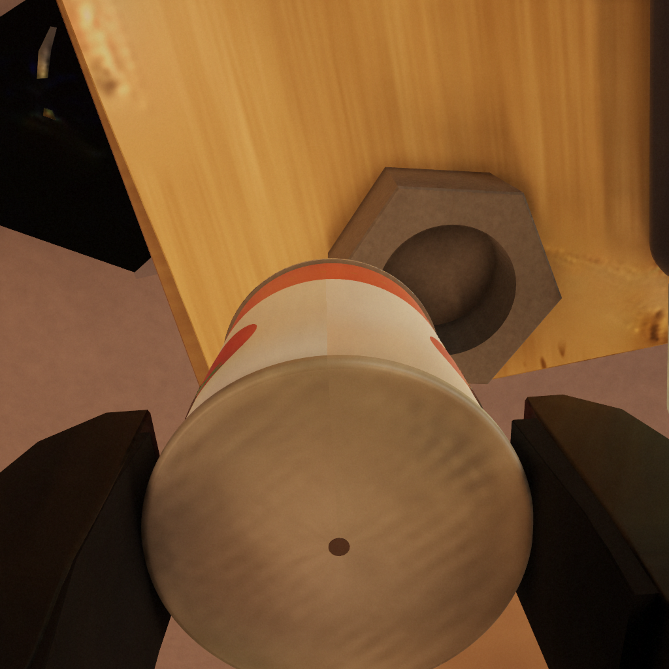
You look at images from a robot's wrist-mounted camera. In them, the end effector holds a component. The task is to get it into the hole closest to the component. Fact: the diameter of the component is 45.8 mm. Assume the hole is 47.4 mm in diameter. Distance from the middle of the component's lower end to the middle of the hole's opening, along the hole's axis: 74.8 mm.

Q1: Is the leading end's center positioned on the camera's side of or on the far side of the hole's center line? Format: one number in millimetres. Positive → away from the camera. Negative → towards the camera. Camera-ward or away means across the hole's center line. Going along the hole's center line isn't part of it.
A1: -24.1
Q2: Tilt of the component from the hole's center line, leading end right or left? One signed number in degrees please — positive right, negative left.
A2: -2
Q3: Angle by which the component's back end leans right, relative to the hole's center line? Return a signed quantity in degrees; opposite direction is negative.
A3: 2
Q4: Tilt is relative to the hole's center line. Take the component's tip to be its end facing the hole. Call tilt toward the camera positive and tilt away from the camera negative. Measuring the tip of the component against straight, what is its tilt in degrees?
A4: -6°
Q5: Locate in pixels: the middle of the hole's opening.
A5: [446, 293]
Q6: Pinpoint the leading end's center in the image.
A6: [331, 364]
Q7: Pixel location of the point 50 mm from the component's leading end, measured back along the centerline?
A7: [337, 503]
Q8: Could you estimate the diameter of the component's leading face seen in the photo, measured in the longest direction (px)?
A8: 215 px
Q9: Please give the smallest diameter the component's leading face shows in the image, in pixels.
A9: 200 px
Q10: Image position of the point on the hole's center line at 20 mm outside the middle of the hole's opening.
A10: [458, 315]
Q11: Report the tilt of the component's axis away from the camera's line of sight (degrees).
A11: 21°
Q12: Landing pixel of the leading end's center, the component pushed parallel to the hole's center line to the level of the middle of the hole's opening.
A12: [329, 260]
